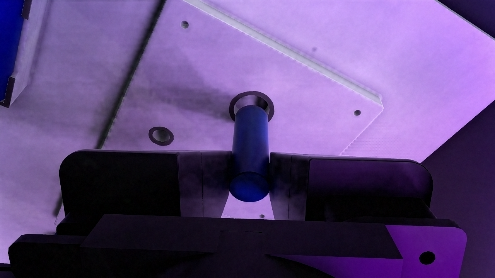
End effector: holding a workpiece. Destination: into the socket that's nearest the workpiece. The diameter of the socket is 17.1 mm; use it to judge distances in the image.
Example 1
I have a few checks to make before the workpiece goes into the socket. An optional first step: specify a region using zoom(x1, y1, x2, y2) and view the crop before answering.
zoom(180, 60, 340, 220)
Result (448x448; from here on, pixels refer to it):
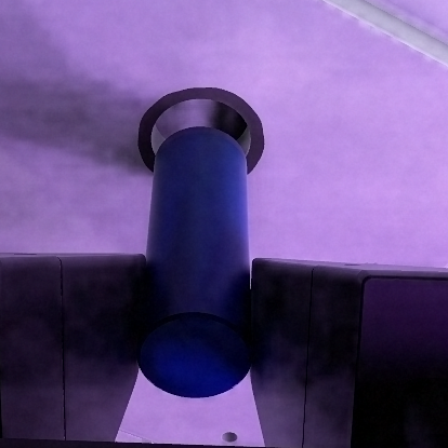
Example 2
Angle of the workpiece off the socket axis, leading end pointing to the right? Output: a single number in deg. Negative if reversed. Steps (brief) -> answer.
Leading end at [200, 164]
30 mm back along its center line: [197, 272]
If it were straight, that would be at [198, 284]
The difference has a component of 0.8 px to the left
At about 6.66 px/mm, that's 0.8 / 6.66 = 0.1 mm
Its back end leans asin(0.1 / 30) = 0° that way
Answer: 0
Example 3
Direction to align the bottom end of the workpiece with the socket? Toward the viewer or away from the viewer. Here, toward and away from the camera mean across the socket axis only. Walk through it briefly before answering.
Leading end at [200, 164], socket at [200, 140]
Gap along the axis ≈ 3.2 mm
Pushed straight in, it lands at [200, 153]
Its miss has a component of 13.0 px away from the viewer
Scale that way ≈ 4.67 px/mm
Offset = 13.0 / 4.67 = 2.8 mm
Answer: toward
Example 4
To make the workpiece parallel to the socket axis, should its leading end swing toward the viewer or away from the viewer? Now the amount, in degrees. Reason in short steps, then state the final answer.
If it were straight, the workpiece would be seen about 37° from end-on
It's seen about 33° from end-on
Its back end leans 37 - 33 = 4° toward the viewer, so its leading end points away from the viewer
Answer: 4° toward
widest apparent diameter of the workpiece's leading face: 92 px
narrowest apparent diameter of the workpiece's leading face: 77 px
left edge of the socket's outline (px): [150, 139]
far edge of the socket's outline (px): [200, 179]
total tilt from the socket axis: 5°
